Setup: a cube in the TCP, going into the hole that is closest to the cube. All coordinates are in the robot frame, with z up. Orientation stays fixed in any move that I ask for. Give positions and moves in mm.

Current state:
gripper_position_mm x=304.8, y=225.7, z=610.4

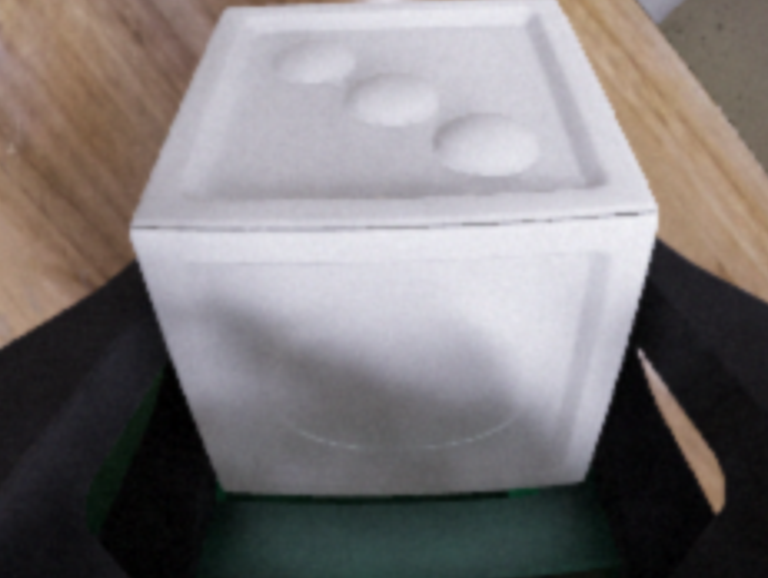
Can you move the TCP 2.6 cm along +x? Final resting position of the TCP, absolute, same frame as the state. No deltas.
x=330.8, y=225.7, z=610.4
